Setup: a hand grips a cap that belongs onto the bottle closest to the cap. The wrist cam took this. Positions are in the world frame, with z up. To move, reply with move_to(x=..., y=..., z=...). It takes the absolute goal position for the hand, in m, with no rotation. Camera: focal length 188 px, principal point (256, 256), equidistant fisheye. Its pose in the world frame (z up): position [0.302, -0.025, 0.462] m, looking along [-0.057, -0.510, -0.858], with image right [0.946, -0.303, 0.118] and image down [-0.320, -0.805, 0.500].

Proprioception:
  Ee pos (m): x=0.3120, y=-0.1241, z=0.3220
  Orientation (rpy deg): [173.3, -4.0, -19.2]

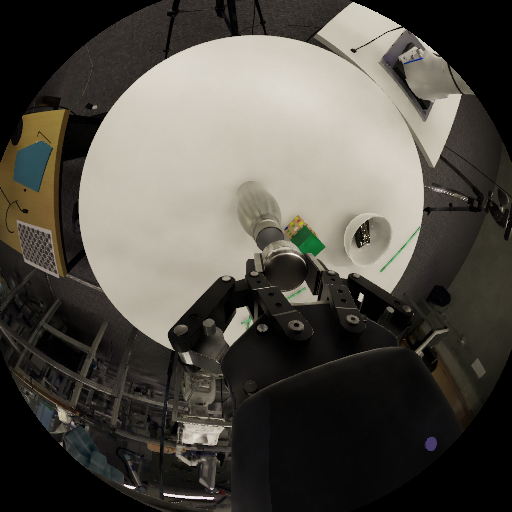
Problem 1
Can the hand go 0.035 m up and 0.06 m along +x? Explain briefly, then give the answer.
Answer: Now at x=0.3120, y=-0.1241, z=0.3220
Move by x=0.0600, y=0.0000, z=0.0350
x: 0.3120 + 0.0600 = 0.3720
y: -0.1241 + 0.0000 = -0.1241
z: 0.3220 + 0.0350 = 0.3570
So: move_to(x=0.3720, y=-0.1241, z=0.3570)
